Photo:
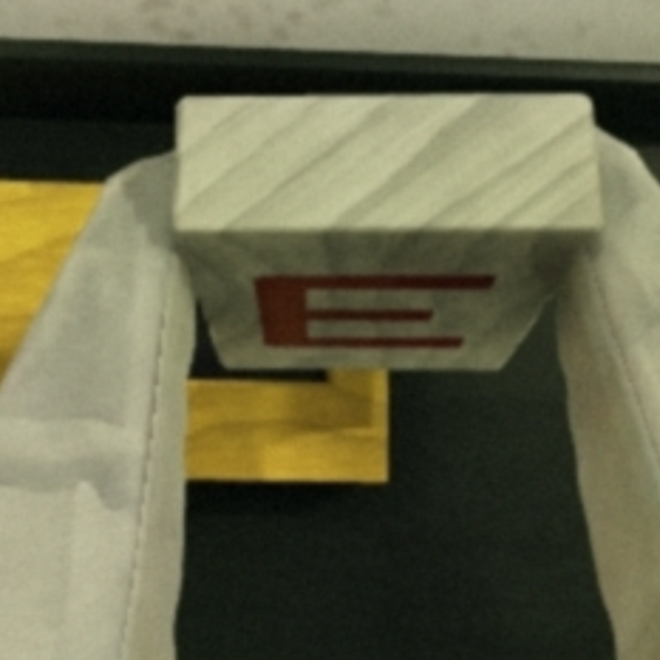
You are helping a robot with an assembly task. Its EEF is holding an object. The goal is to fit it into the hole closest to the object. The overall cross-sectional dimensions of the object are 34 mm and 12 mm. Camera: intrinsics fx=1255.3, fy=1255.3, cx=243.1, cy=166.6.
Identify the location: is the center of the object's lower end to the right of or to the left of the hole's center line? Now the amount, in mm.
Right, 19.0 mm

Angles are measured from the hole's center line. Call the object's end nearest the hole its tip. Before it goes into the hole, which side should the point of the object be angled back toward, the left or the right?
It should be angled back toward the left.

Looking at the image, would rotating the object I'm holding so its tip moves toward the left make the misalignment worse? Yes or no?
No

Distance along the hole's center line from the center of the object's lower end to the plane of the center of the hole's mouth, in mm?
Hard to tell from nearly end-on: probably 18 to 36 mm. A side view would help.

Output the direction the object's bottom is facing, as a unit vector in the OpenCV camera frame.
[0.05, 0.35, 0.94]

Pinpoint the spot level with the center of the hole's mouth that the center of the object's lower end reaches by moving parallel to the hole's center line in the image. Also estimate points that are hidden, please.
[337, 334]

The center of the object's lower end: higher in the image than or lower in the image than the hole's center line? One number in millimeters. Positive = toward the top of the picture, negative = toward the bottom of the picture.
-0.6

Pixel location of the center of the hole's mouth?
[199, 329]

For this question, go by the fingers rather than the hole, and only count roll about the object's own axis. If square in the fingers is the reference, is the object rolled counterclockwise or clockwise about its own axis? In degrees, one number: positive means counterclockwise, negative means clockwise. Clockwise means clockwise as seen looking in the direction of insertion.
0.0

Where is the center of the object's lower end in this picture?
[360, 321]

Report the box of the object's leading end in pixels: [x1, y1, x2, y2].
[220, 274, 504, 371]

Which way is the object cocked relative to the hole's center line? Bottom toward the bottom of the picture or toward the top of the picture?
Down

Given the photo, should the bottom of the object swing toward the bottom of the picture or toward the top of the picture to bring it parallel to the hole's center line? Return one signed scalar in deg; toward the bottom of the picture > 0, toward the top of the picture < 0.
-8.5
